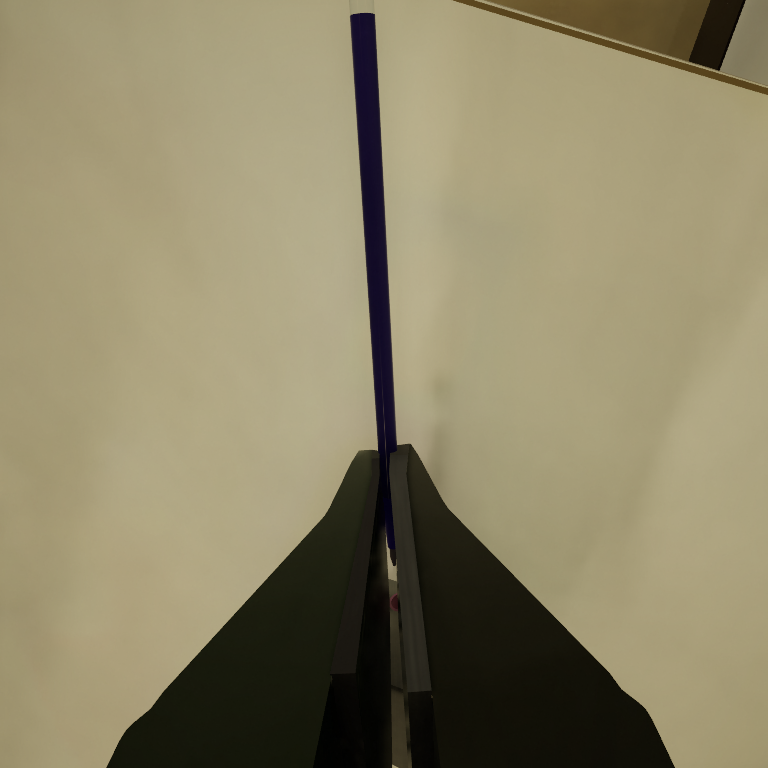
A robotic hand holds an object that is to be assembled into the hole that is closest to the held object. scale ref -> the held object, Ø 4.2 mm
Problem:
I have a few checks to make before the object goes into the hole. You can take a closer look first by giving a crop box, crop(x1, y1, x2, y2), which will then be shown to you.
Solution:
crop(310, 450, 530, 670)
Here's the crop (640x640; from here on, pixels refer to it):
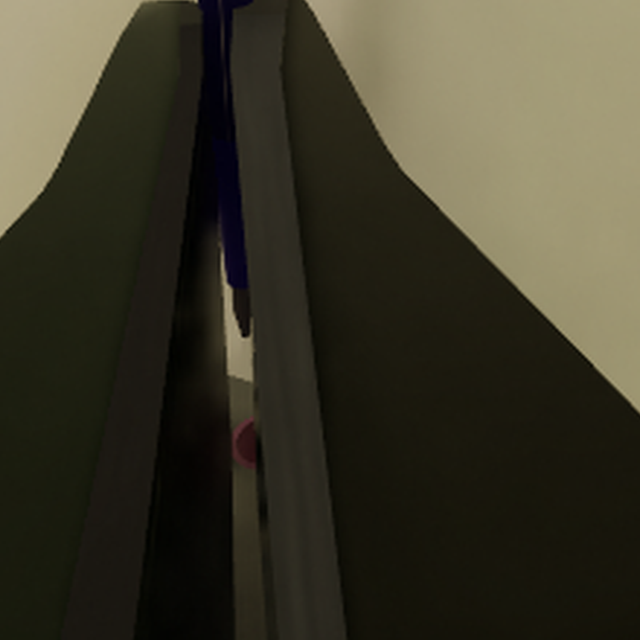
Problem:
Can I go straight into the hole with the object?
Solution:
Not yet. Tilt the object's rear end 8° left, pivoting on its leading end. Shift the object 2.8 mm towards the camera. Then push it straight in.
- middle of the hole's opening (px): [267, 439]
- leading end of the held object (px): [245, 335]
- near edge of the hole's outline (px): [272, 463]
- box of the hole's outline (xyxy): [236, 416, 297, 464]
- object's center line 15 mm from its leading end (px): [236, 176]
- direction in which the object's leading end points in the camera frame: [0.05, 0.92, 0.38]
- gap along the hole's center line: 8.4 mm
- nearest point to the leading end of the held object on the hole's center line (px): [247, 360]
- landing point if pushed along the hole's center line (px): [265, 414]
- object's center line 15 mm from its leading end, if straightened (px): [208, 184]
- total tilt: 9°
